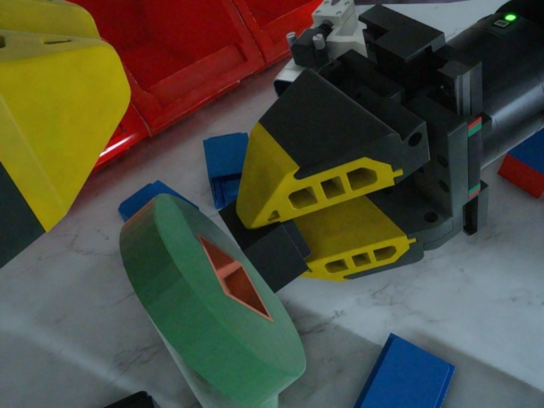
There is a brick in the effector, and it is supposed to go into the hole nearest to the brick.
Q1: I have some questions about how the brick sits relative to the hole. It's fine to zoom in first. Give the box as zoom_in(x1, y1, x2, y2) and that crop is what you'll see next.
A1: zoom_in(150, 160, 340, 350)
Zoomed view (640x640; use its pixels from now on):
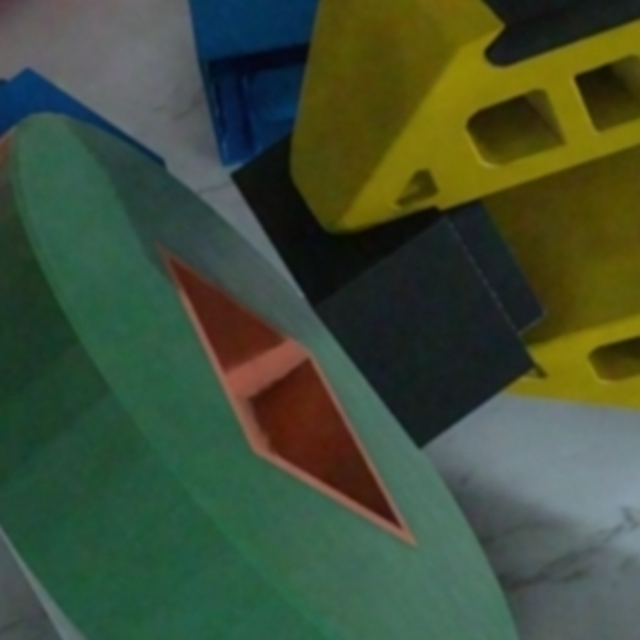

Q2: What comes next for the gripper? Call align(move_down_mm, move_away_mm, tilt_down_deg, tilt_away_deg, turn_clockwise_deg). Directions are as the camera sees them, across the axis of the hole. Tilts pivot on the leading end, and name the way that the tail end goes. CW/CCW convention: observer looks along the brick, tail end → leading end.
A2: align(5.3, -0.4, -5, -9, -7)

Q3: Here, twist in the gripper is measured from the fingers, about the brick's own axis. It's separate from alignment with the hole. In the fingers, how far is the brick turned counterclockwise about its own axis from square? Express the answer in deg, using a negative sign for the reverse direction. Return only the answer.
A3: -7.7

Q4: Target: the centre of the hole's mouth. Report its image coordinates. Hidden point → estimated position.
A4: [286, 394]

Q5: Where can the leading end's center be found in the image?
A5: [322, 311]

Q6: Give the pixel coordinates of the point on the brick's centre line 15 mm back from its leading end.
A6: [415, 245]

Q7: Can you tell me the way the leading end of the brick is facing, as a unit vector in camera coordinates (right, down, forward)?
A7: [-0.82, 0.57, -0.07]

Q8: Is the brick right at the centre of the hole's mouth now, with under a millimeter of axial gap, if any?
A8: no

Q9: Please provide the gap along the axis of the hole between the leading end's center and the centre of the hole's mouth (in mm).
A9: 11

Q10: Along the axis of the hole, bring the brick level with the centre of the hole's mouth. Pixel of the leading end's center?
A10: [261, 362]

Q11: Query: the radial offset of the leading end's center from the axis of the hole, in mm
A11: 5
